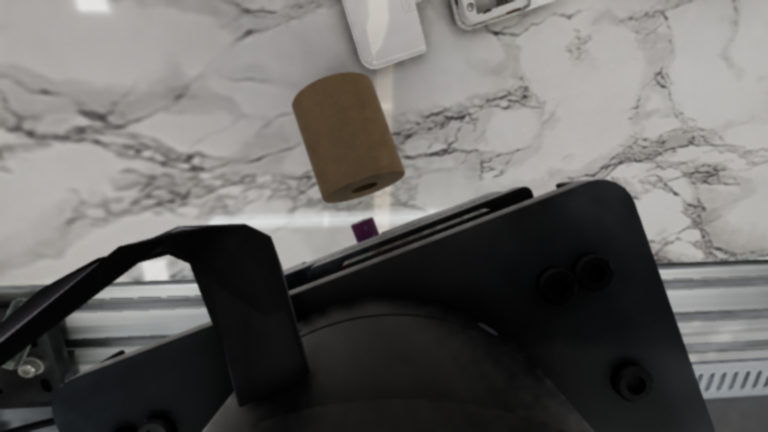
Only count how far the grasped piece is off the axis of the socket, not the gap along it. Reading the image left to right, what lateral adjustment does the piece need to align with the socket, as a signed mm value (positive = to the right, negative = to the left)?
+6.0 mm
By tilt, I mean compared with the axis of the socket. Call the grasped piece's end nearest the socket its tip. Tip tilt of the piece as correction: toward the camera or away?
As correction, the tip should be tilted 11° away from the camera.
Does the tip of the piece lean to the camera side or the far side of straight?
It leans to the camera side, by 11°.
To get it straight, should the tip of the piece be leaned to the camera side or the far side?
Lean it 11° to the far side.
